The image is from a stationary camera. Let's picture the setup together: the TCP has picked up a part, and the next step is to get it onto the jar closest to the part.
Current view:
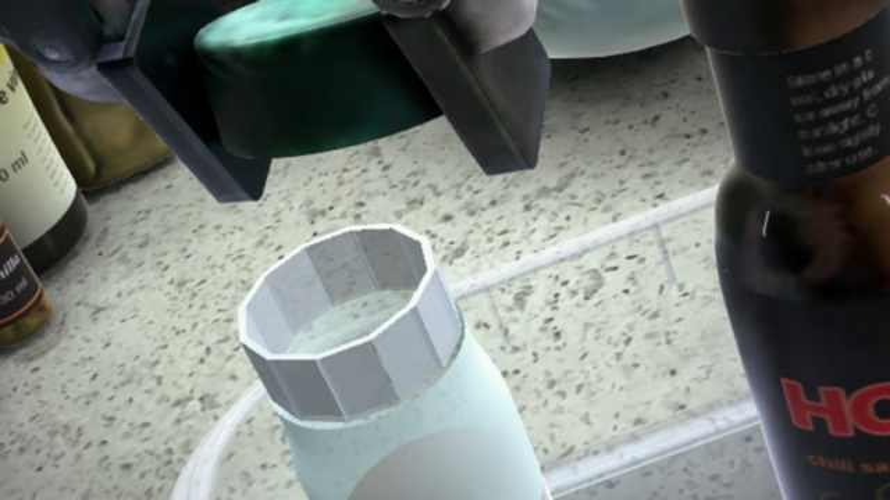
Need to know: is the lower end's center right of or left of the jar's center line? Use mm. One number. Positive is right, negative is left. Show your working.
Lower end at [357, 110], jar at [334, 288]
Gap along the axis ≈ 33.1 mm
Pushed straight on, it lands at [428, 276]
Its miss has a component of 90.3 px right
Scale that way ≈ 5.97 px/mm
Offset = 90.3 / 5.97 = 15.1 mm
Final answer: 15.1
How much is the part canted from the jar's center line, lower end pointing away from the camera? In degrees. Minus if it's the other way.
-13
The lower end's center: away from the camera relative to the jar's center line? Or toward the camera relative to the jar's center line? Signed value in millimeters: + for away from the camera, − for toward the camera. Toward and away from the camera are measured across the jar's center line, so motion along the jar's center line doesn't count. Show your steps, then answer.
Lower end at [357, 110], jar at [334, 288]
Gap along the axis ≈ 33.1 mm
Pushed straight on, it lands at [428, 276]
Its miss has a component of 27.5 px toward the camera
Scale that way ≈ 3.28 px/mm
Offset = 27.5 / 3.28 = 8.4 mm
Final answer: -8.4
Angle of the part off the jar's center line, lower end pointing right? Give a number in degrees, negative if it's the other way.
-8
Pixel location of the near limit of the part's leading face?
[381, 141]
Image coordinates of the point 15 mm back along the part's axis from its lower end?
[330, 15]
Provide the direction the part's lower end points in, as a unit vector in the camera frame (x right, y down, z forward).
[0.24, 0.91, 0.34]
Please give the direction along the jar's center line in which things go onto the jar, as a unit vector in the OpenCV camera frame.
[0.32, 0.77, 0.55]
